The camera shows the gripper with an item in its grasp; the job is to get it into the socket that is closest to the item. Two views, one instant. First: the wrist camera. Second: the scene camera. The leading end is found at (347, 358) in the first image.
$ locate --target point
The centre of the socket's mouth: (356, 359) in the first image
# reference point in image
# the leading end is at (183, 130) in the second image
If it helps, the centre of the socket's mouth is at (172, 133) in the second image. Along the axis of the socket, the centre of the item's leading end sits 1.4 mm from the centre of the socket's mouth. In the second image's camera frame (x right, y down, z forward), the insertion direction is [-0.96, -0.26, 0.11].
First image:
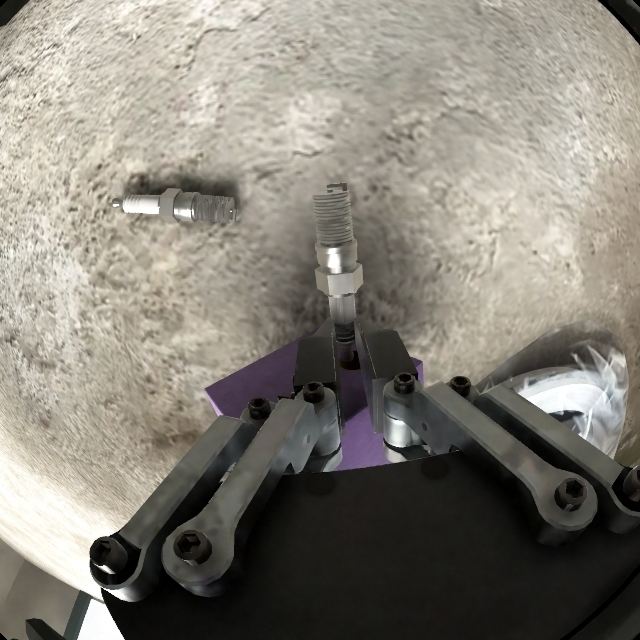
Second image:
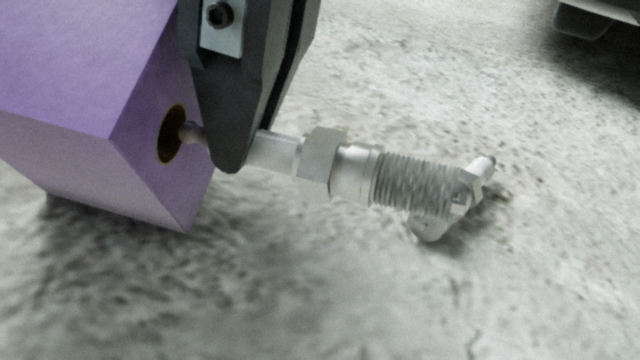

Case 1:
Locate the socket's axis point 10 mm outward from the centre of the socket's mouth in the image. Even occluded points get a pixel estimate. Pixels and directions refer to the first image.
(352, 341)
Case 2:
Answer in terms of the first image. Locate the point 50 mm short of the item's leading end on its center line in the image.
(336, 252)
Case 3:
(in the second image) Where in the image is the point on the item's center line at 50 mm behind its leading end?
(361, 173)
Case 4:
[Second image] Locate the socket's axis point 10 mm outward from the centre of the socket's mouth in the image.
(207, 143)
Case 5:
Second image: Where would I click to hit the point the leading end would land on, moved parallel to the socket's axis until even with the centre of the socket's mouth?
(178, 129)
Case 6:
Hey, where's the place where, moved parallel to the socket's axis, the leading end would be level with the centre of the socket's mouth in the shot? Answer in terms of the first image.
(347, 360)
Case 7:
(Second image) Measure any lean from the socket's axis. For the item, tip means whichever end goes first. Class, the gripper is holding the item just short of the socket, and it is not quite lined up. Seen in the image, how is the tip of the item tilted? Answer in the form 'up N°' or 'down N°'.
down 1.6°
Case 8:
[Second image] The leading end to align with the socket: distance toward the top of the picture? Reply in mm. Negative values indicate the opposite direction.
-1.6
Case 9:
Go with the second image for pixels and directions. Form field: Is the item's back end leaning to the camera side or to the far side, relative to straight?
The back end leans 7.1° to the camera side.
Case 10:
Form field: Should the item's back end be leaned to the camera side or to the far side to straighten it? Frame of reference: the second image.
The back end should be leaned 7.1° to the far side.
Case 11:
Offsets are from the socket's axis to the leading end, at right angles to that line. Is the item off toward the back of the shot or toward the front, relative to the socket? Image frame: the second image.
Toward the back
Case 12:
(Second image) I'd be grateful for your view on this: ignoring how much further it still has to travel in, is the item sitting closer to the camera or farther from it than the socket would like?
farther
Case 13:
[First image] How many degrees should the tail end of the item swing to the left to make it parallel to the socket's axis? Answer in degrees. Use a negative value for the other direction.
5.2
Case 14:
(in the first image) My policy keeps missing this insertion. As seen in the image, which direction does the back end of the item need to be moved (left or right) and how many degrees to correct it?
Left, 5.2 degrees
